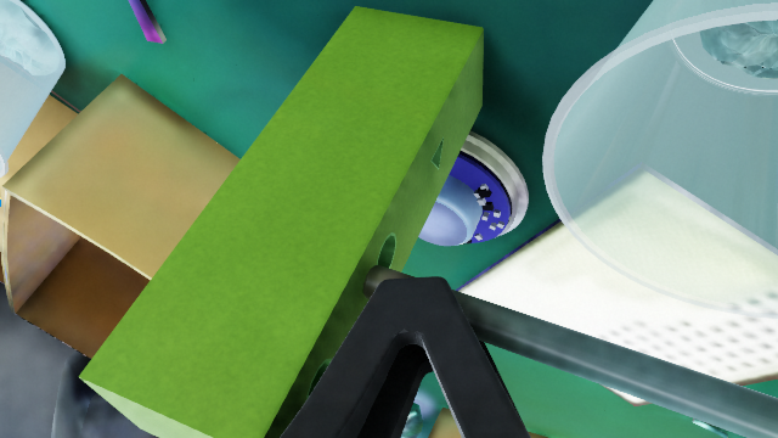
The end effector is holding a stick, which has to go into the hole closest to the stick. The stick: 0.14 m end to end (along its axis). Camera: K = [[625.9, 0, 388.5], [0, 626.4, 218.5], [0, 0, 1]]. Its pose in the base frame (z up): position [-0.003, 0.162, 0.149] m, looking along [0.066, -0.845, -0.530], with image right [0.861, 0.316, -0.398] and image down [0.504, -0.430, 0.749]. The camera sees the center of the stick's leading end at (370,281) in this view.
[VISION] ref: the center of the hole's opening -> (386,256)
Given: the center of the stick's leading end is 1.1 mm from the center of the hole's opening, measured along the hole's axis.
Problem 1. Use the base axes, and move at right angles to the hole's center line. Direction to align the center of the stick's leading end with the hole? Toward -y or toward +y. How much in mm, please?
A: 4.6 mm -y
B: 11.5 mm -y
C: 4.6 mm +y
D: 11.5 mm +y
A
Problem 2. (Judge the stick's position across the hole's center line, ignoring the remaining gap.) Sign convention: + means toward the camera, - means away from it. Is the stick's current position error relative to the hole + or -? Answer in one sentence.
The error is +.
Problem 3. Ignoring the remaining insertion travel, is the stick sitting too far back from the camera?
No.
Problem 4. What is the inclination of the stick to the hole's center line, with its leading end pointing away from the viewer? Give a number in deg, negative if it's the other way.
6
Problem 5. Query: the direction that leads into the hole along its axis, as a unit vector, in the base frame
[-0.89, -0.45, 0.00]
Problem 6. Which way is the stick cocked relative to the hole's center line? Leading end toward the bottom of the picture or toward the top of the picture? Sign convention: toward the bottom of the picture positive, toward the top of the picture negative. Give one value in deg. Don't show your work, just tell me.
-1
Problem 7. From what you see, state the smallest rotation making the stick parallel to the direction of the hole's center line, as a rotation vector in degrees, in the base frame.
[-2, 3, -5]
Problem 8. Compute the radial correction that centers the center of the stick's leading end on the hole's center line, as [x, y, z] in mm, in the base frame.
[2.3, -4.6, -10.5]
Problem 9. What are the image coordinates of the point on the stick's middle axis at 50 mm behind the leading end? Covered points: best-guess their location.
(589,357)
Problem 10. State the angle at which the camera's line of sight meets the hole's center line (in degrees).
72 deg
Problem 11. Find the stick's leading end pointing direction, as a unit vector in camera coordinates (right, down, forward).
[-0.87, -0.26, 0.42]
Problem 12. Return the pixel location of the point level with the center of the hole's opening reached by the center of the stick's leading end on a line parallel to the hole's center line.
(365,279)
